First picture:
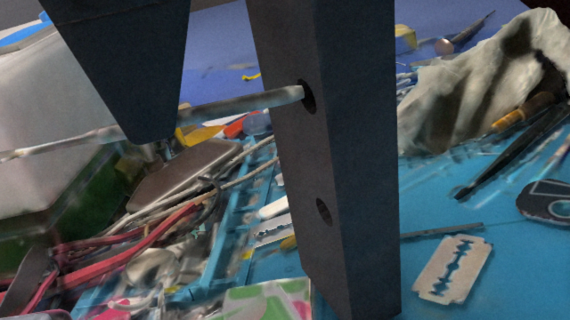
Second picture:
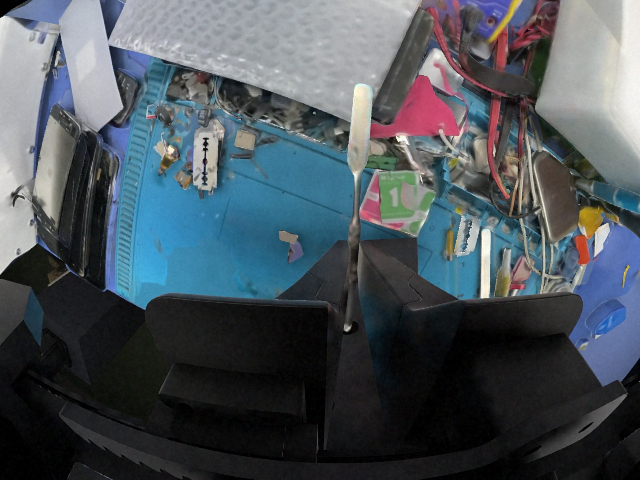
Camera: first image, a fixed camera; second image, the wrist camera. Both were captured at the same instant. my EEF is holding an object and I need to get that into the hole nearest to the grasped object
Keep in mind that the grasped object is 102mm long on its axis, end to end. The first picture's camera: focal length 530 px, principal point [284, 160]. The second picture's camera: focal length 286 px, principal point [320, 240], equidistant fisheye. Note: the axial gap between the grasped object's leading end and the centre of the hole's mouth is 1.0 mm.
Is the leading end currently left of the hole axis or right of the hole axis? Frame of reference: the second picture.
left
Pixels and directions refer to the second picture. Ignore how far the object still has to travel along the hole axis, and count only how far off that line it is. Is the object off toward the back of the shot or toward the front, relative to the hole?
Toward the front
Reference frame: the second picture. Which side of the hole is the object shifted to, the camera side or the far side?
The camera side, 2 mm.
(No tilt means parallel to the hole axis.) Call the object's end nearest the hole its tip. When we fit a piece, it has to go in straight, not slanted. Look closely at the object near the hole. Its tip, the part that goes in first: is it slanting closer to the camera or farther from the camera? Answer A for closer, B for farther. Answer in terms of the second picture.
B
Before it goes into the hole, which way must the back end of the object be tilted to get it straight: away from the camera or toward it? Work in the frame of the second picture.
The back end must be tilted 6° away from the camera.
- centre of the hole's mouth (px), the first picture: [306, 96]
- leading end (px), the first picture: [302, 91]
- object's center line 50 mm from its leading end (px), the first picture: [113, 138]
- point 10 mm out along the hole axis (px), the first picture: [273, 110]
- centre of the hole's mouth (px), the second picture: [348, 327]
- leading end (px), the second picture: [346, 329]
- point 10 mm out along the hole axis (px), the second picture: [345, 310]
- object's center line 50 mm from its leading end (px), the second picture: [355, 230]
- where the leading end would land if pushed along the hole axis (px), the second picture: [346, 330]
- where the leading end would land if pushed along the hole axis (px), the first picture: [305, 90]
